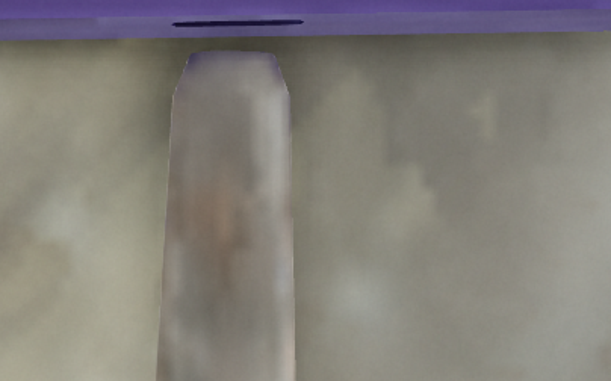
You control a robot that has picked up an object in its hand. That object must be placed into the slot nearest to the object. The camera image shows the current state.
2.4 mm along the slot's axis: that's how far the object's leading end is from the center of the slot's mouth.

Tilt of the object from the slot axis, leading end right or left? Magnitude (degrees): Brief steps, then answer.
Leading end at (232, 53)
20 mm back along its center line: (227, 262)
If it were straight, that would be at (233, 267)
The difference has a component of 5.3 px left
At about 10.72 px/mm, that's 5.3 / 10.72 = 0.5 mm
Its rear end leans asin(0.5 / 20) = 1° that way, so its leading end points right
Answer: right, 1°
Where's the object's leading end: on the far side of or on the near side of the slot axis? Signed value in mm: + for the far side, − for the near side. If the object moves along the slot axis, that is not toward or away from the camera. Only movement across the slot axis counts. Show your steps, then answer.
Leading end at (232, 53), slot at (237, 23)
Gap along the axis ≈ 2.4 mm
Pushed straight in, it lands at (232, 27)
Its miss has a component of 3.8 px to the far side
Scale that way ≈ 2.32 px/mm
Offset = 3.8 / 2.32 = 1.6 mm
Answer: 1.6
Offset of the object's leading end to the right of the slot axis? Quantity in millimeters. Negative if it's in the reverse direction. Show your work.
Leading end at (232, 53), slot at (237, 23)
Gap along the axis ≈ 2.4 mm
Pushed straight in, it lands at (232, 27)
Its miss has a component of 5.5 px left
Scale that way ≈ 10.75 px/mm
Offset = 5.5 / 10.75 = 0.5 mm
Answer: -0.5
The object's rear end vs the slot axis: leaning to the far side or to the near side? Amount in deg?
near side, 11°
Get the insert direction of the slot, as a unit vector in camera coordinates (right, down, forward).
[-0.01, -1.00, -0.06]
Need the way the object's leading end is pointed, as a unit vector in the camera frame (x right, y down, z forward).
[0.02, -0.99, 0.13]
